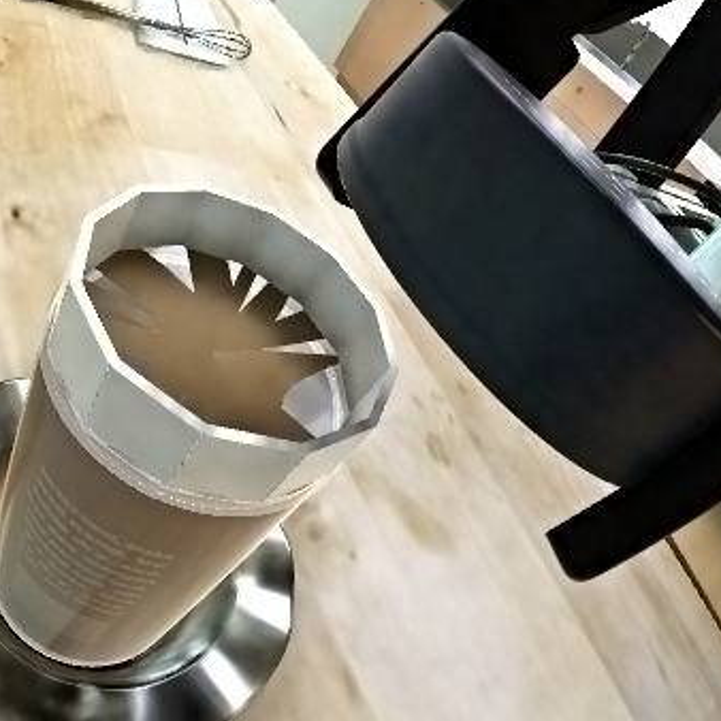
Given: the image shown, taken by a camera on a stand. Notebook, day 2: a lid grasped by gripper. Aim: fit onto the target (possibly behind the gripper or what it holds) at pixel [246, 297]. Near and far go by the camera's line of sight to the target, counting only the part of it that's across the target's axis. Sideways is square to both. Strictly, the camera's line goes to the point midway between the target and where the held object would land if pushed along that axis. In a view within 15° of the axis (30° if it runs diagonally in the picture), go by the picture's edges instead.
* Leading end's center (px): [517, 293]
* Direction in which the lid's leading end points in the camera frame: [-0.60, 0.68, 0.42]
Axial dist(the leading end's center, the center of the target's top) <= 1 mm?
No
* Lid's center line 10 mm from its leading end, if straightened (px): [574, 227]
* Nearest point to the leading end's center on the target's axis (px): [328, 162]
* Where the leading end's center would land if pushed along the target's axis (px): [409, 409]
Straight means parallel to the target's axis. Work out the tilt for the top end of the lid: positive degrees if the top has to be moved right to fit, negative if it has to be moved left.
-7°
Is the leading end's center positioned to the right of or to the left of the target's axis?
Right
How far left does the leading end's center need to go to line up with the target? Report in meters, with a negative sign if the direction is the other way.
0.025
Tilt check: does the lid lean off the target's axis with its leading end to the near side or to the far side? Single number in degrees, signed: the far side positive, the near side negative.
-8
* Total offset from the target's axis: 0.025 m
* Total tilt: 10°
